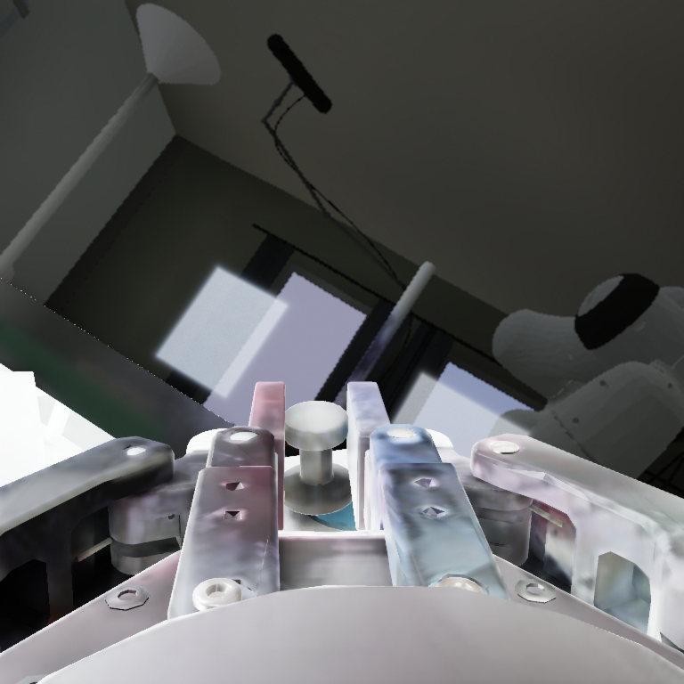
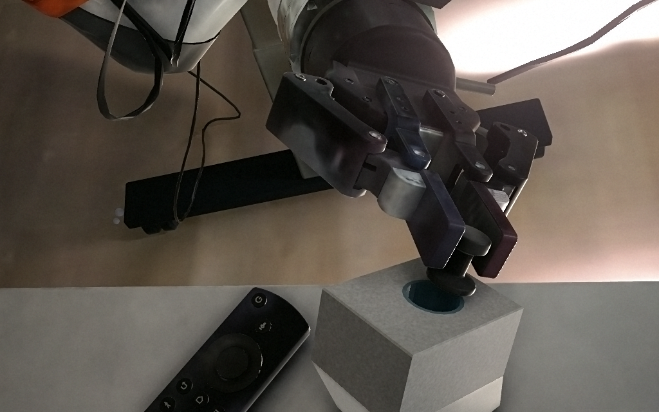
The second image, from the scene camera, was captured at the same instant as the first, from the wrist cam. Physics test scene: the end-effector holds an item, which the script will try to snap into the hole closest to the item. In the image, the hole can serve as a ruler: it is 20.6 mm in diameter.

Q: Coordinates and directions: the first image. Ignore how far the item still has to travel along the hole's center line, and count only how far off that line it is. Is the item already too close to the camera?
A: Yes
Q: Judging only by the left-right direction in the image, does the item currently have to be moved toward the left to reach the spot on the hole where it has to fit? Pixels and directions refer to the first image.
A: No
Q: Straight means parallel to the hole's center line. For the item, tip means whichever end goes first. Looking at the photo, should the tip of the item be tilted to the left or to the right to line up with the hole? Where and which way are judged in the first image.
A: To the left.
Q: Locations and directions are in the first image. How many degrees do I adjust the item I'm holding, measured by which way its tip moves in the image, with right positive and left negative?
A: -11°
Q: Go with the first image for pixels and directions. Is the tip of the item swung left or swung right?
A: It's swung right.
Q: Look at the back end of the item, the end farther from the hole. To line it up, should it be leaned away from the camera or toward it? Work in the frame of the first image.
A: Away
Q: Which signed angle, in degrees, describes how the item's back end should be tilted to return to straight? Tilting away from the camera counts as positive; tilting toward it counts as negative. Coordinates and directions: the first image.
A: +2°
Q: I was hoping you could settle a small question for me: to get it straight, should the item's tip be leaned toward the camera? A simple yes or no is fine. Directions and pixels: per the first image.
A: Yes
